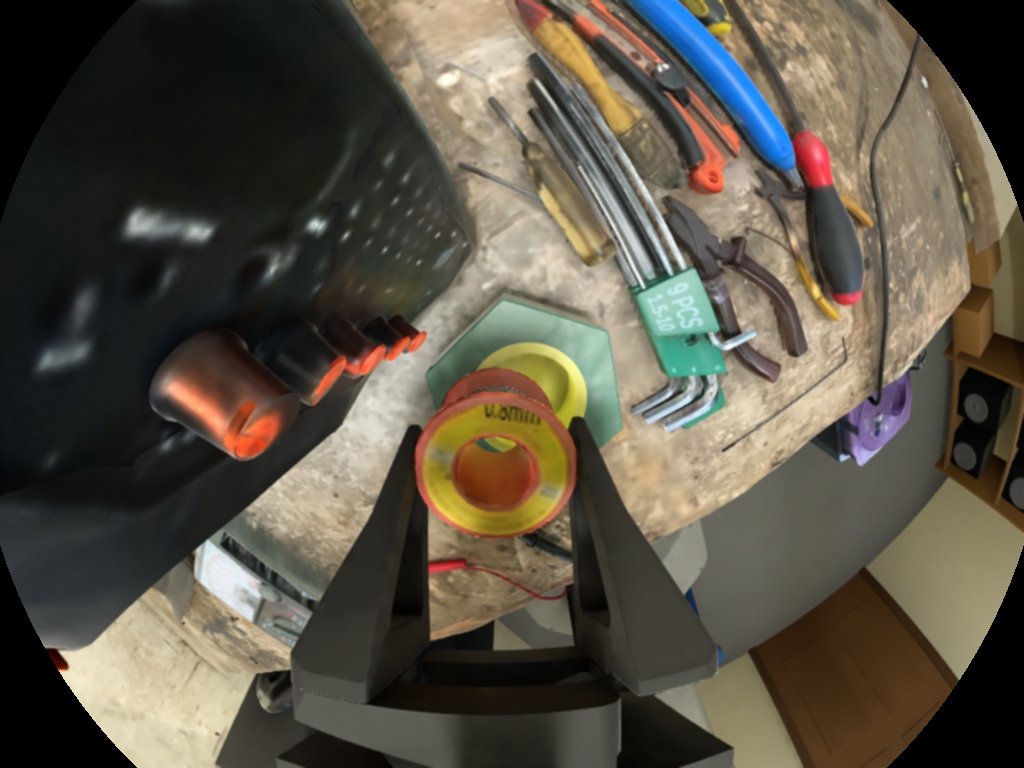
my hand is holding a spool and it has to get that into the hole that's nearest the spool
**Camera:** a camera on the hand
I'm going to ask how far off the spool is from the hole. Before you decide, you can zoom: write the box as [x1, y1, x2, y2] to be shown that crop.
[360, 250, 670, 560]
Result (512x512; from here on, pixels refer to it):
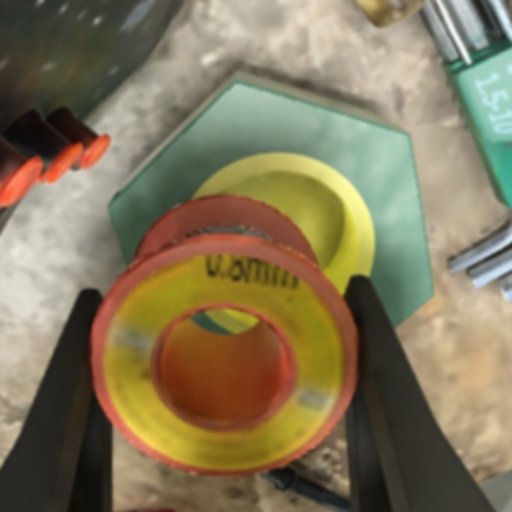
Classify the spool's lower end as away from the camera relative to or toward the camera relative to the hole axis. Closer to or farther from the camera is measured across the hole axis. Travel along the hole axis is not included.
toward
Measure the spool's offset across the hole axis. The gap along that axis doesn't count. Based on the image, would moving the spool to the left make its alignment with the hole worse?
Yes
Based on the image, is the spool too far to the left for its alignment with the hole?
Yes
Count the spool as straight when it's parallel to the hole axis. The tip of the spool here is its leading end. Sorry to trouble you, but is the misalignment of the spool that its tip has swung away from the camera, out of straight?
Yes
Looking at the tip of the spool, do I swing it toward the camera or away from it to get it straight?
Toward
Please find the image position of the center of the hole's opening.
(277,253)
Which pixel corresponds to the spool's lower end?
(225,290)
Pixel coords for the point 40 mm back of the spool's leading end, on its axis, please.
(220,360)
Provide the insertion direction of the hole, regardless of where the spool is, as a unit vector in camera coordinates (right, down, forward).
[-0.01, -0.30, 0.95]
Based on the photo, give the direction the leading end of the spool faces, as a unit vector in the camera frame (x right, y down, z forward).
[-0.02, -0.20, 0.98]
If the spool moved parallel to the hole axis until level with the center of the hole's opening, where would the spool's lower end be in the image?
(228,248)
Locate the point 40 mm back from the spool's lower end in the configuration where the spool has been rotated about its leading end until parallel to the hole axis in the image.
(218,381)
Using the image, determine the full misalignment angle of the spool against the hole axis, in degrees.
6.1°
